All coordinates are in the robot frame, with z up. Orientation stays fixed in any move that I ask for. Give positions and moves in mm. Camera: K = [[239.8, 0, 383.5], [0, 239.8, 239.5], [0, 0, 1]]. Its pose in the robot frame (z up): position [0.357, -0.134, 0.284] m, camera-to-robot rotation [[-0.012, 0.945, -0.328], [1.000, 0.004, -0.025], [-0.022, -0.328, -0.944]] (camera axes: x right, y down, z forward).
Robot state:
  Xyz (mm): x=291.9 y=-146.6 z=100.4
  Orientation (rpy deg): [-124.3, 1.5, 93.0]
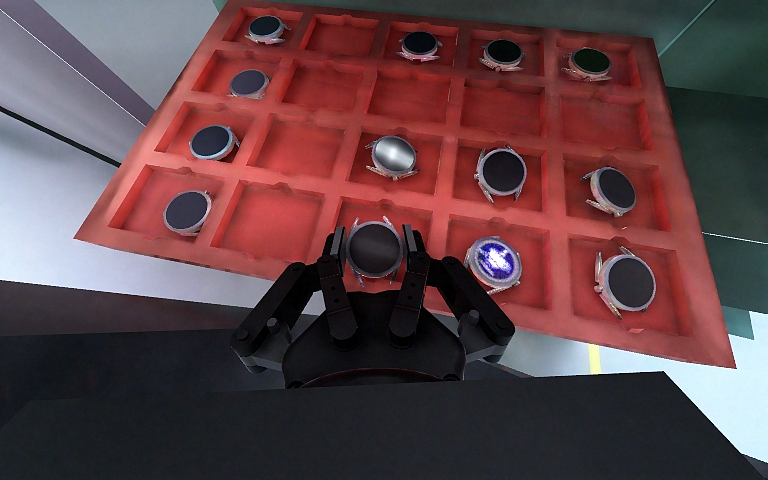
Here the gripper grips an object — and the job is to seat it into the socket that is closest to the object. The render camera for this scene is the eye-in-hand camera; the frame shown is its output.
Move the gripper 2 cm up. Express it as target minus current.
x=0.0 y=0.0 z=20.0

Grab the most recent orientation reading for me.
[-124.3, 1.5, 93.0]

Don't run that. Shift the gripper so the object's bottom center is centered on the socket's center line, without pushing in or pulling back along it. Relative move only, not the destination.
x=-16.5 y=2.9 z=0.0
